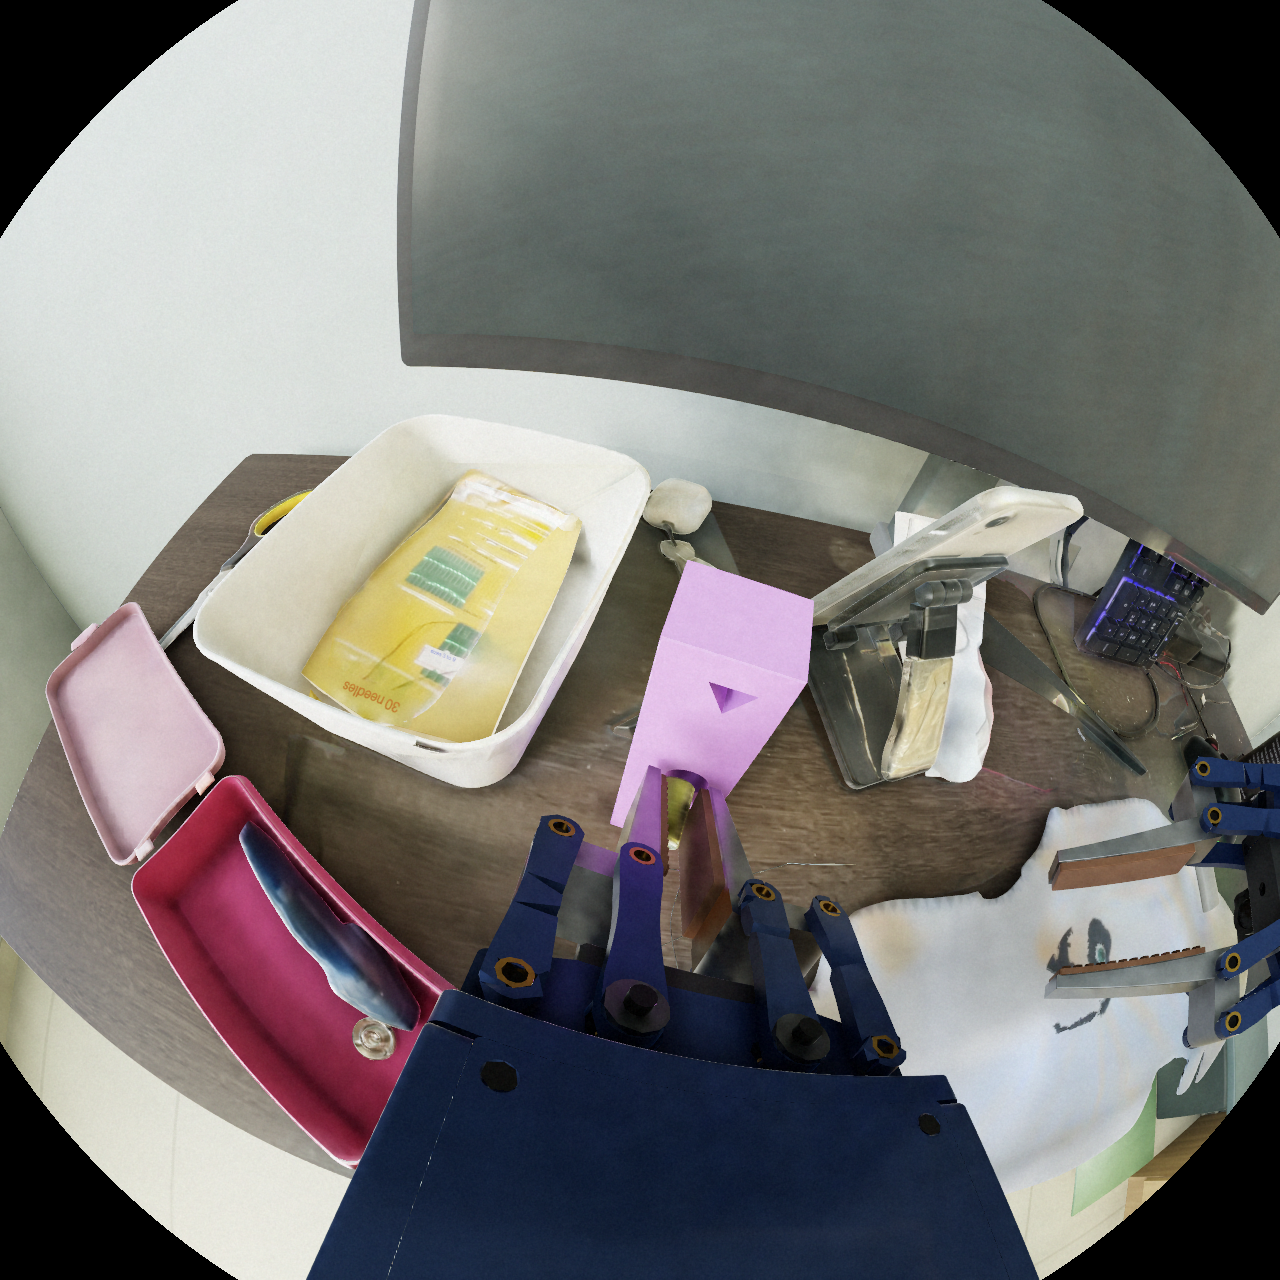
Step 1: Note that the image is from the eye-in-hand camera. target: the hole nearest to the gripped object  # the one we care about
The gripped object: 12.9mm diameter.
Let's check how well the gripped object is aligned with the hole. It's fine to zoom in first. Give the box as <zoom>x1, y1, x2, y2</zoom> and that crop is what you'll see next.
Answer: <zoom>610, 740, 720, 850</zoom>
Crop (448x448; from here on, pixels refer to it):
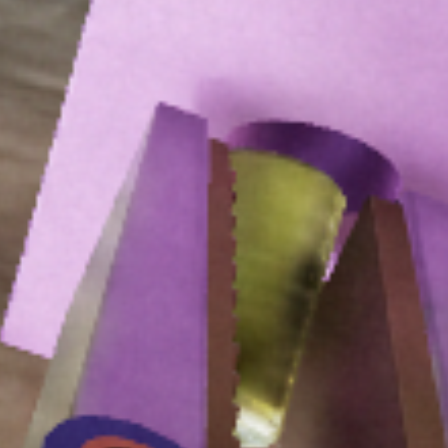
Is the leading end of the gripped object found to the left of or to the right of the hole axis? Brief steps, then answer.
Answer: Leading end at (275, 175), hole at (311, 168)
Gap along the axis ≈ 1.7 mm
Pushed straight in, it lands at (280, 158)
Its miss has a component of 32.7 px to the left
Scale that way ≈ 11.63 px/mm
Offset = 32.7 / 11.63 = 2.8 mm
So: left
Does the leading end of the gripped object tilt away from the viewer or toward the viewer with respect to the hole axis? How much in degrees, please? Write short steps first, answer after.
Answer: Leading end at (275, 175)
10 mm back along its center line: (245, 282)
If it were straight, that would be at (245, 278)
The difference has a component of 5.3 px away from the viewer
At about 4.65 px/mm, that's 5.3 / 4.65 = 1.1 mm
Its tail end leans asin(1.1 / 10) = 6° that way, so its leading end points toward the viewer
So: toward, 6 degrees
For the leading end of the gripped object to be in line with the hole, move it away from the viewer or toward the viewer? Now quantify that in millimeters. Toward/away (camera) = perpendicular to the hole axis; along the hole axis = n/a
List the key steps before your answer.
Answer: Leading end at (275, 175), hole at (311, 168)
Gap along the axis ≈ 1.7 mm
Pushed straight in, it lands at (280, 158)
Its miss has a component of 2.0 px toward the viewer
Scale that way ≈ 5.16 px/mm
Offset = 2.0 / 5.16 = 0.4 mm
So: away, 0.4 mm
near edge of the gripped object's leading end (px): (281, 150)
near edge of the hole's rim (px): (323, 126)
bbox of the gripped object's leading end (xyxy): [204, 143, 347, 205]
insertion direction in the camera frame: [0.28, -0.72, 0.64]
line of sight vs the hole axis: 64 degrees
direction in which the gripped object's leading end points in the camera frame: [0.28, -0.79, 0.55]
